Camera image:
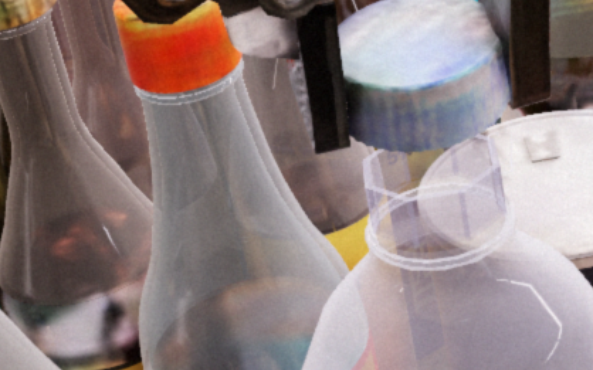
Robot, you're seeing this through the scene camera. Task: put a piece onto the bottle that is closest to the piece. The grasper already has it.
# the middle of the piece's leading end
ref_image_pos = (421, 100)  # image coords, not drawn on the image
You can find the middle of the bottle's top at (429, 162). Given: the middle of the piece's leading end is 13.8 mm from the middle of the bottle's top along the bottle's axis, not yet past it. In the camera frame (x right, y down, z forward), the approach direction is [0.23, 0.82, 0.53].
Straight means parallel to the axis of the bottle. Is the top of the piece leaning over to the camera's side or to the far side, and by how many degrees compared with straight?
To the camera's side, 7.2 degrees.
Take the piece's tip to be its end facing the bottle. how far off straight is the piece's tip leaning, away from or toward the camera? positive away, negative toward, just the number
+7.2°
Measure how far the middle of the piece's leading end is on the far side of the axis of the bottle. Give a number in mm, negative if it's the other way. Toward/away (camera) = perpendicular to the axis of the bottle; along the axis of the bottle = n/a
0.0
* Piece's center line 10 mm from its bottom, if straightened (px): (414, 53)
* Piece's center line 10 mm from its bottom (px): (416, 56)
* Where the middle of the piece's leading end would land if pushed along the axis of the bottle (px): (431, 162)
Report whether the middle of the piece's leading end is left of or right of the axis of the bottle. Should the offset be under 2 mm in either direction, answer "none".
none
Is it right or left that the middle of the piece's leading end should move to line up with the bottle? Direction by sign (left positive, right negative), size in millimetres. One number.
+0.3
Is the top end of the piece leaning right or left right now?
Right
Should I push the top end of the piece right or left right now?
Left
